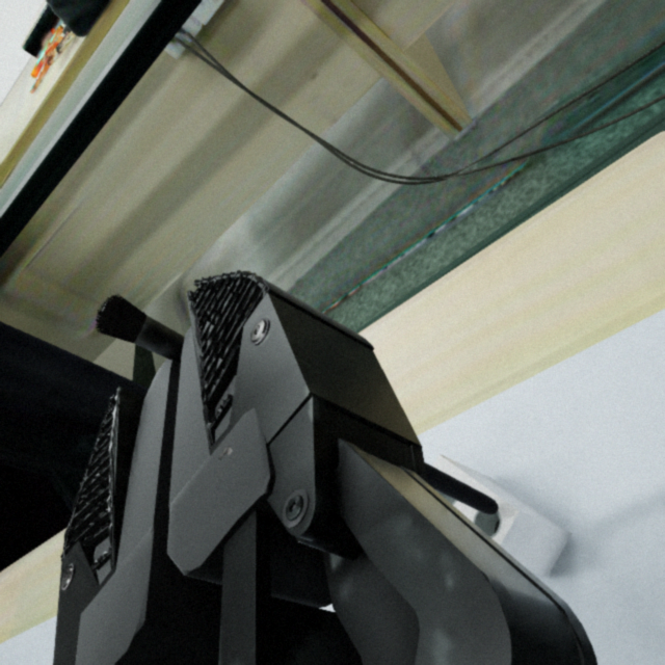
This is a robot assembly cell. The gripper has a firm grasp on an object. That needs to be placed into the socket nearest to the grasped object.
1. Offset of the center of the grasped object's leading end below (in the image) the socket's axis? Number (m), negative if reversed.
-0.0053
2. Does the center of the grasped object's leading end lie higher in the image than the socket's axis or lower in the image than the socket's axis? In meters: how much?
Higher, 0.0053 m
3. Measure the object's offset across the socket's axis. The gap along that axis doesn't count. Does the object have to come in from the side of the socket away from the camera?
No
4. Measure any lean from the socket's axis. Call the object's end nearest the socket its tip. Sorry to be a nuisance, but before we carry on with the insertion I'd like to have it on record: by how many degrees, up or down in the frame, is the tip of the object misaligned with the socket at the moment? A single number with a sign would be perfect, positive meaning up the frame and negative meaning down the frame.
-3°
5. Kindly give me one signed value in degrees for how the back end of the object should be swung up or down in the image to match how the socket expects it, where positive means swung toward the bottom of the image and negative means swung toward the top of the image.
+3°
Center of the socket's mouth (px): [487, 522]
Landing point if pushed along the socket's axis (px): [499, 511]
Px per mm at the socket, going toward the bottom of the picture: 2.8
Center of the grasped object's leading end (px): [495, 509]
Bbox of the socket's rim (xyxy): [474, 507, 499, 537]
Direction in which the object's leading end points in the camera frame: [0.77, 0.46, 0.44]
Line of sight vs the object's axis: 45°
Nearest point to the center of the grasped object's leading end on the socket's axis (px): [482, 520]
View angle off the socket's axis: 36°
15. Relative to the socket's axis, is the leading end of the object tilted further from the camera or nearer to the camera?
Nearer
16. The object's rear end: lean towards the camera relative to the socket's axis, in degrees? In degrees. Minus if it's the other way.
-9
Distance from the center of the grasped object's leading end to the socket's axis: 0.0065 m
